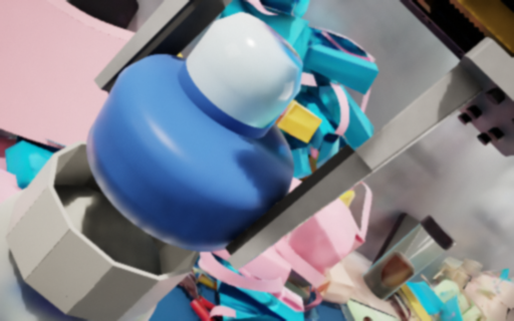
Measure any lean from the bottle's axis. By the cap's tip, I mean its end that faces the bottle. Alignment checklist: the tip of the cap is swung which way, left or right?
right

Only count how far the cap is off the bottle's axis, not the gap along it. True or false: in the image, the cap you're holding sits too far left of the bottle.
False

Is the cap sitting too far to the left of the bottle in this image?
No

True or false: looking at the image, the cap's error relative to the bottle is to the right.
True

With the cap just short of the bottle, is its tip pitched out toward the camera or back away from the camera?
Back away from the camera

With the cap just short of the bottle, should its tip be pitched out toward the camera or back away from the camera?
Out toward the camera

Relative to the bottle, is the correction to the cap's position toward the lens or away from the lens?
Toward the lens

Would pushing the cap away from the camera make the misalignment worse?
Yes

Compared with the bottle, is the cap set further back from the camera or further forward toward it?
Further back
